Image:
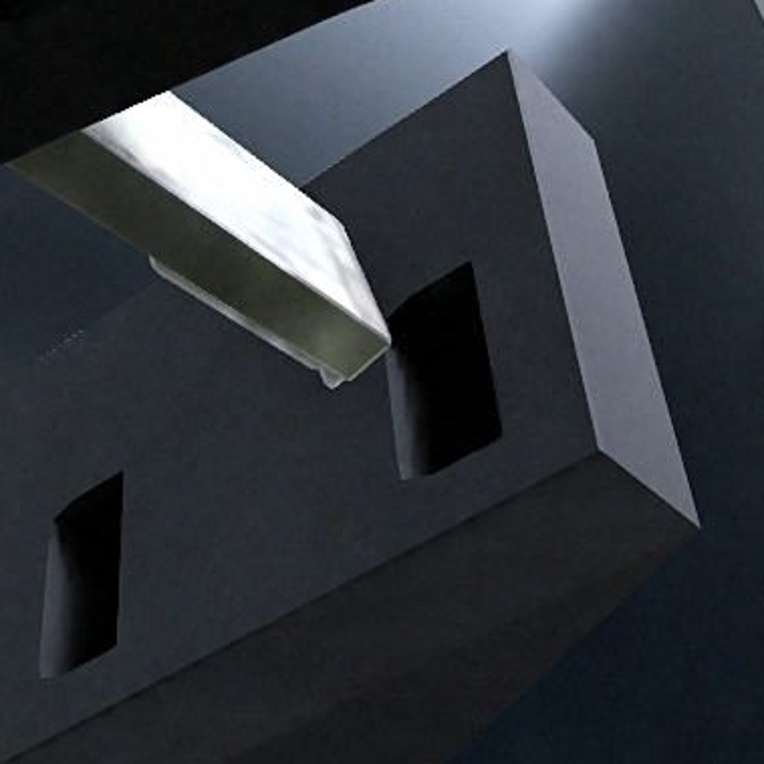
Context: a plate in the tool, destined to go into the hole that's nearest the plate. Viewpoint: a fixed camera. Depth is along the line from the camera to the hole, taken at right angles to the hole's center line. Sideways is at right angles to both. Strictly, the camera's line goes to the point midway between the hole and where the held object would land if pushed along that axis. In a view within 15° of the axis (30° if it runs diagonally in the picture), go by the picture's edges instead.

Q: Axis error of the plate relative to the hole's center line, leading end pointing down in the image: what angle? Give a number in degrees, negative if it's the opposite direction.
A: -1
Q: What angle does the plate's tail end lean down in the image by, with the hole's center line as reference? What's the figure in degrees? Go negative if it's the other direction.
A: 1
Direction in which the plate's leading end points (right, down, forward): [0.53, 0.41, 0.74]
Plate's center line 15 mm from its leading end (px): (224, 226)
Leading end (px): (338, 305)
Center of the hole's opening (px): (437, 371)
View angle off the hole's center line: 49°
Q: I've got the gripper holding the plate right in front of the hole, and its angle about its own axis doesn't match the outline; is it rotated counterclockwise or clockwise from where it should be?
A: It's rotated 13° counterclockwise from where it should be.
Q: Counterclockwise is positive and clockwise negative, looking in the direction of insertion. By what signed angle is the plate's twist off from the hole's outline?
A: +13°
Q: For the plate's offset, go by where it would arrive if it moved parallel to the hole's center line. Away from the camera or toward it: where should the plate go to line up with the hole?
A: Away from it
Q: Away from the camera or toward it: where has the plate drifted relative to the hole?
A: Toward it
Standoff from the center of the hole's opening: 20.7 mm
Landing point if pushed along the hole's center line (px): (464, 398)
